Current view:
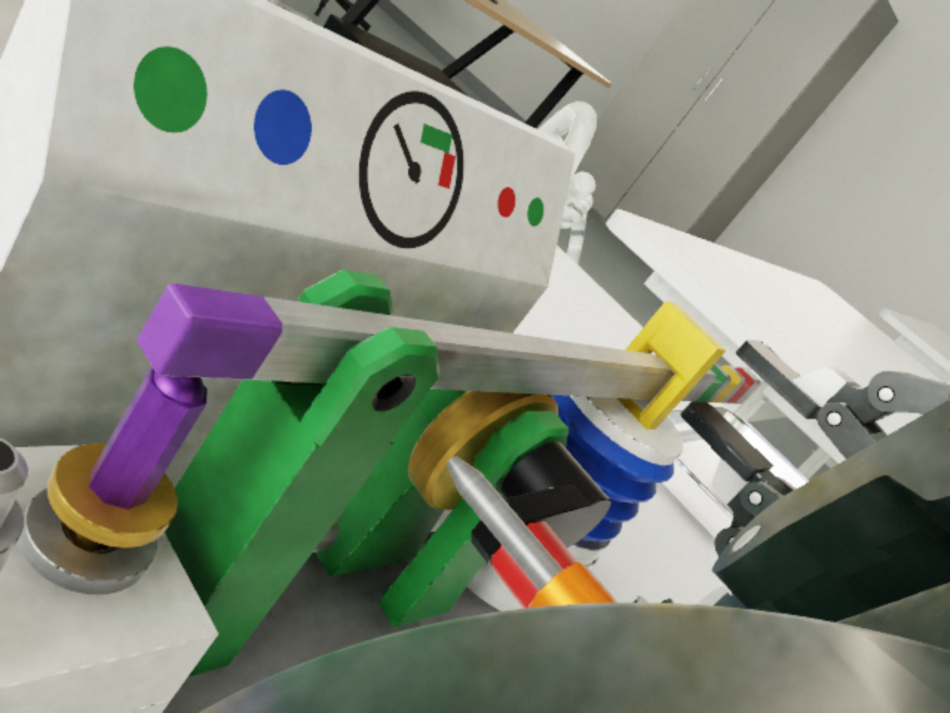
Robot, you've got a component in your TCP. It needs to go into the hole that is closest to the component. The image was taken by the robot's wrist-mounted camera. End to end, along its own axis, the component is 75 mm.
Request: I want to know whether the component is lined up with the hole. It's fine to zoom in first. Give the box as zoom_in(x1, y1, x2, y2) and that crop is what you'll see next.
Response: zoom_in(350, 320, 610, 580)
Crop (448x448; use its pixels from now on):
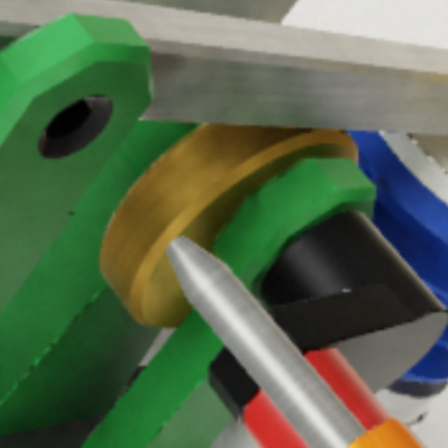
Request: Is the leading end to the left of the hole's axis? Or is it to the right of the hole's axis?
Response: right
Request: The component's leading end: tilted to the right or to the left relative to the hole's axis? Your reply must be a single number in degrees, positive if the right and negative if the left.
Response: -2
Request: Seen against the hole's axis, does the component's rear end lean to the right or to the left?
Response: right
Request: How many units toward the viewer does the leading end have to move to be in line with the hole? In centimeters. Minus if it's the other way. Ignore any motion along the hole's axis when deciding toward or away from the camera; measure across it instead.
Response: 0.81
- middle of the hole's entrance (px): [75, 127]
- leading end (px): [175, 244]
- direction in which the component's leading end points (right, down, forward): [-0.60, -0.66, 0.45]
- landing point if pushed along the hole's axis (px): [101, 148]
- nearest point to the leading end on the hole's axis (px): [151, 226]
